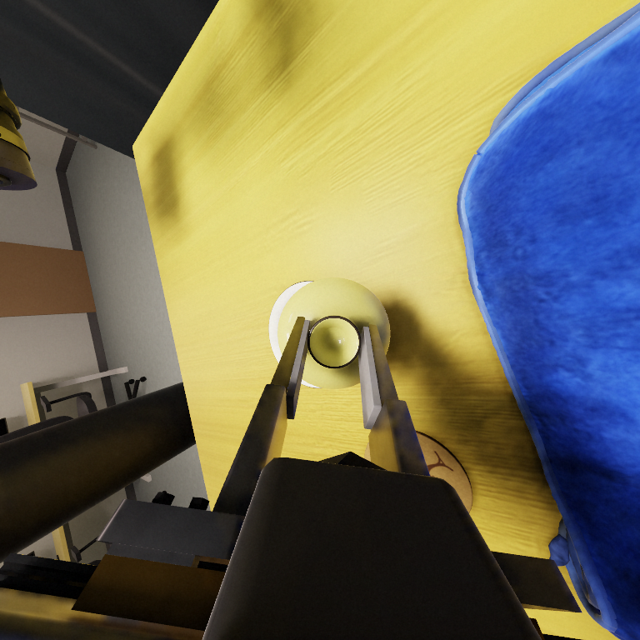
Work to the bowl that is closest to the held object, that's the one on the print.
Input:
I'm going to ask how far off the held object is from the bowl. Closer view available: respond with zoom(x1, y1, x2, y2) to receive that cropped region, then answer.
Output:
zoom(190, 150, 550, 510)
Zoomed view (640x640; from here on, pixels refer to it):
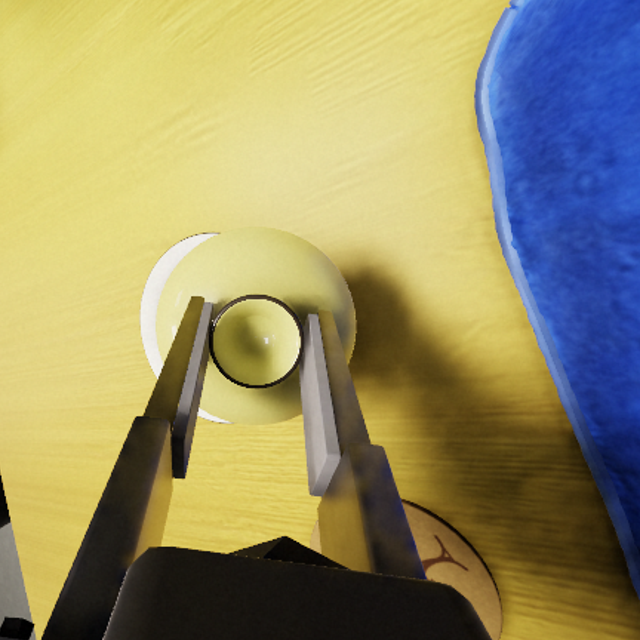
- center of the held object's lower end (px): (254, 327)
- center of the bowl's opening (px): (211, 330)
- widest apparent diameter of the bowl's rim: 185 px
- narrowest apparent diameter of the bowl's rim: 152 px
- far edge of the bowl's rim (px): (148, 352)
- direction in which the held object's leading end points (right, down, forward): [0.05, -0.07, 1.00]
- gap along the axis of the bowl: 18.8 mm
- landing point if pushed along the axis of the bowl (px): (274, 320)
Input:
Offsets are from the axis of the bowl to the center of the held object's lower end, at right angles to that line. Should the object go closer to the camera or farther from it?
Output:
Farther
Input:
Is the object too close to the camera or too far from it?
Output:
Too close
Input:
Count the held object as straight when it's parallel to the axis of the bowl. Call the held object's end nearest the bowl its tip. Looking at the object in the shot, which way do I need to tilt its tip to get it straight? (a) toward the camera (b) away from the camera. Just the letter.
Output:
a
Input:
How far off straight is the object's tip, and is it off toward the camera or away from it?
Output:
27°, away from the camera
